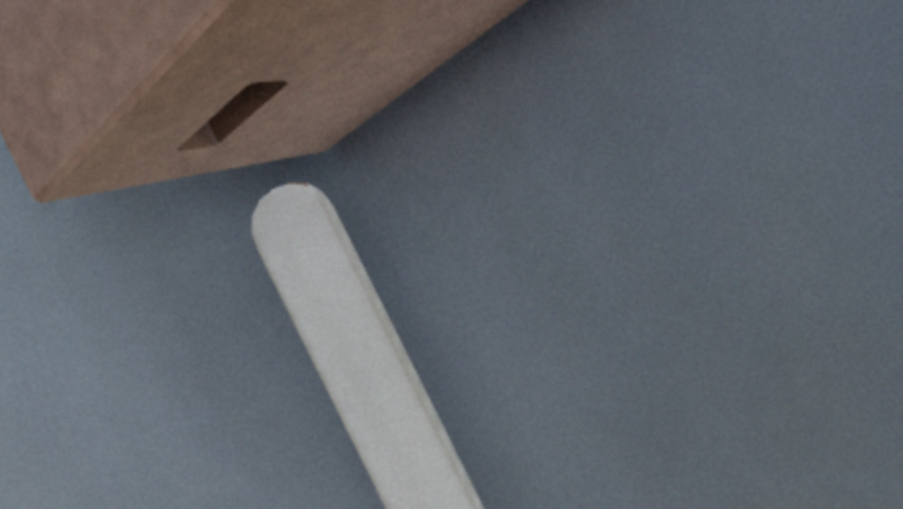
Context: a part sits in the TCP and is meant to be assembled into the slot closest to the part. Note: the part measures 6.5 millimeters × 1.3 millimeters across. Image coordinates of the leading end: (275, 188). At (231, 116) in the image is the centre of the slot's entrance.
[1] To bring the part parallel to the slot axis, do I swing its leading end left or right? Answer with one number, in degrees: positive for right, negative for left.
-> -1
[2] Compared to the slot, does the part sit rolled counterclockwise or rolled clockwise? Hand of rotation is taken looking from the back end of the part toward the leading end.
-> Clockwise
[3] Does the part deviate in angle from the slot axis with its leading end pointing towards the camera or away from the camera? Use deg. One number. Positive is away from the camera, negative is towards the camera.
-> -1
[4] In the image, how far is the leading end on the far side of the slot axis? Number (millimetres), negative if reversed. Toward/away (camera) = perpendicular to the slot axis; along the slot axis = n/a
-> -4
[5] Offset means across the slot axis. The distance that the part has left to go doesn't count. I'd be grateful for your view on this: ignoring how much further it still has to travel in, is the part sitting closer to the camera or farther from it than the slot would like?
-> closer
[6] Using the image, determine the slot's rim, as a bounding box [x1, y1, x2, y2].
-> [173, 80, 291, 152]
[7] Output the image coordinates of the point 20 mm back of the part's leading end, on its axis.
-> (399, 439)
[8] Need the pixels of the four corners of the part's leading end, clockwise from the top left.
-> (240, 207), (302, 170), (310, 170), (249, 206)
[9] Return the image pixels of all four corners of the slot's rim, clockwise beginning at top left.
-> (173, 152), (250, 82), (291, 80), (215, 146)
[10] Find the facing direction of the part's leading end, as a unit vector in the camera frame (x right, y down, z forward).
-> [-0.45, -0.89, 0.02]
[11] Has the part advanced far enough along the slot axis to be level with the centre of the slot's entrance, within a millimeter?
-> No
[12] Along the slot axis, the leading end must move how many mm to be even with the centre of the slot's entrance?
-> 7 mm
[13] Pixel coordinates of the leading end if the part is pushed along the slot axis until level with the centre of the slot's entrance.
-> (229, 100)
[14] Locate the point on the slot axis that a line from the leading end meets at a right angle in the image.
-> (274, 200)
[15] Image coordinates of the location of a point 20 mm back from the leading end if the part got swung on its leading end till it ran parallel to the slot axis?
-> (403, 438)
